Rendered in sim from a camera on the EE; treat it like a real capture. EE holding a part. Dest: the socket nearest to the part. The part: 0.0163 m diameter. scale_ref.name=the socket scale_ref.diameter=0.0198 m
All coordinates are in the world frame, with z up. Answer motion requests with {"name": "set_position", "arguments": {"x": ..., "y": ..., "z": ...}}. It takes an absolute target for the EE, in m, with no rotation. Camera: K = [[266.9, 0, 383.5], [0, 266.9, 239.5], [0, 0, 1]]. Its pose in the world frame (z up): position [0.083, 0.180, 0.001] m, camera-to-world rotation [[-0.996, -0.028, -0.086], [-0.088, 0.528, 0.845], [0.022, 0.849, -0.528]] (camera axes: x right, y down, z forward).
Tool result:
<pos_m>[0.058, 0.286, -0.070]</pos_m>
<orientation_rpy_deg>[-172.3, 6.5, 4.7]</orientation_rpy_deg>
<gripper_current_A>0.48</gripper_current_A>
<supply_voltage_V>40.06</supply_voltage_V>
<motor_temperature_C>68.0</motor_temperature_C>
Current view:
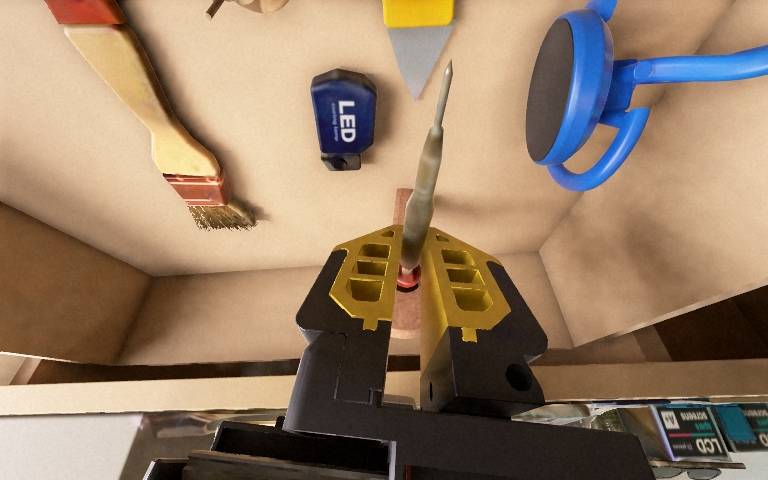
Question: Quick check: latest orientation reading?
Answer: [-172.3, 6.5, 4.7]
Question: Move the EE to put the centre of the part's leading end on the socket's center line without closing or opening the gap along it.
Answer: {"name": "set_position", "arguments": {"x": 0.058, "y": 0.286, "z": -0.070}}
